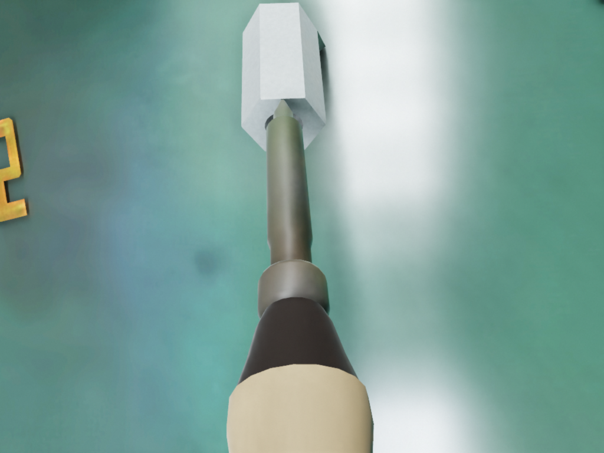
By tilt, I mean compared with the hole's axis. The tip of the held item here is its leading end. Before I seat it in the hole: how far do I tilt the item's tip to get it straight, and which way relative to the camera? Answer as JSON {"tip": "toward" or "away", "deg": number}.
{"tip": "toward", "deg": 11.0}

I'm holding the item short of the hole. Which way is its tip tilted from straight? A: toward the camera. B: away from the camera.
B

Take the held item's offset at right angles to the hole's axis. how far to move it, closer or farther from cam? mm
farther, 9 mm

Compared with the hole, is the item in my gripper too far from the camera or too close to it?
It's too close to the camera.
